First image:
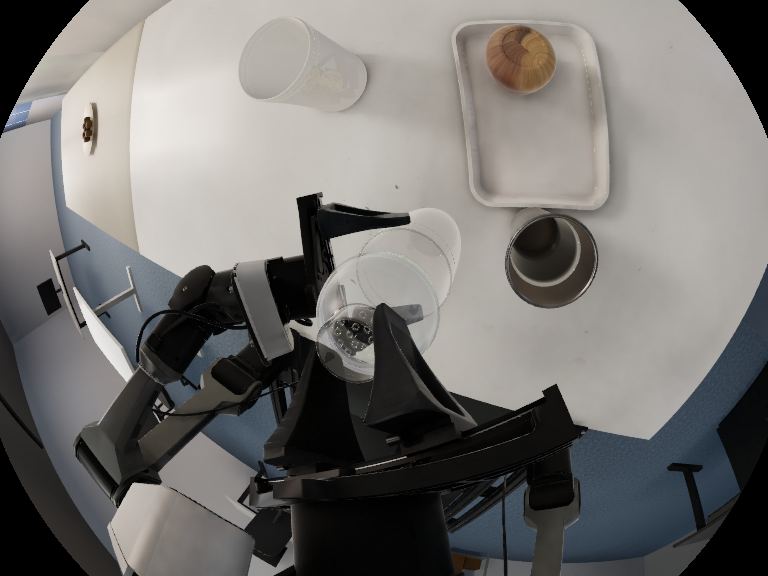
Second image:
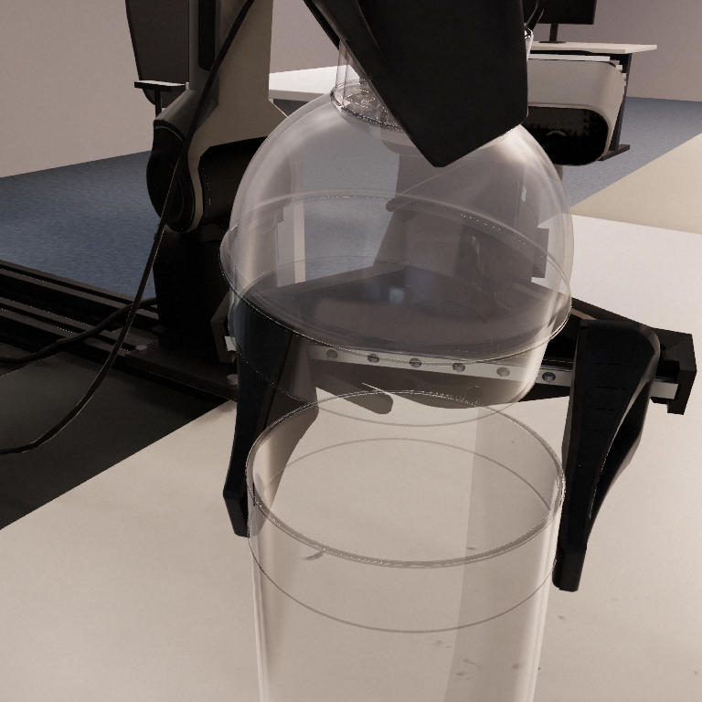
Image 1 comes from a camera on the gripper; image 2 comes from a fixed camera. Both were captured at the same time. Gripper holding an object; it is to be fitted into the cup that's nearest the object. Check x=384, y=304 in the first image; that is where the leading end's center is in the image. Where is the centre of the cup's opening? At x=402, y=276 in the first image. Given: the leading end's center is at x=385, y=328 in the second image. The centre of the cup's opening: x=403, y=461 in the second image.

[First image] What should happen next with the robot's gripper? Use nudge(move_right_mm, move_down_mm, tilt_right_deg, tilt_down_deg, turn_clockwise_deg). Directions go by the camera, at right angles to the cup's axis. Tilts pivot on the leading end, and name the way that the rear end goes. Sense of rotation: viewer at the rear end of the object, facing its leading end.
nudge(3.2, -7.7, -5, 10, 0)
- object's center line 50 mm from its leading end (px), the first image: x=364, y=331
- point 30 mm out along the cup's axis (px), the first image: x=391, y=292
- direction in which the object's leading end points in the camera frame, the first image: [0.24, -0.27, 0.93]
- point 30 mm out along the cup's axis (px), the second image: x=407, y=362
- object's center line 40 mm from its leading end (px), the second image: x=410, y=182
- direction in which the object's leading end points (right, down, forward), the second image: [-0.12, 0.83, 0.54]
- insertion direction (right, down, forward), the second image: [-0.01, 0.91, 0.41]
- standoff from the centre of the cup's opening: 37 mm
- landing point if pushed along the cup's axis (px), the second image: x=382, y=450
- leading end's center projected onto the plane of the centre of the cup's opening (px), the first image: x=398, y=284
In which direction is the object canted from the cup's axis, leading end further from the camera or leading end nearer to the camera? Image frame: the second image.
further
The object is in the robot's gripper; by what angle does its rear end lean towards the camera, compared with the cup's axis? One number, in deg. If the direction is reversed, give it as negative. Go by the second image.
8.2
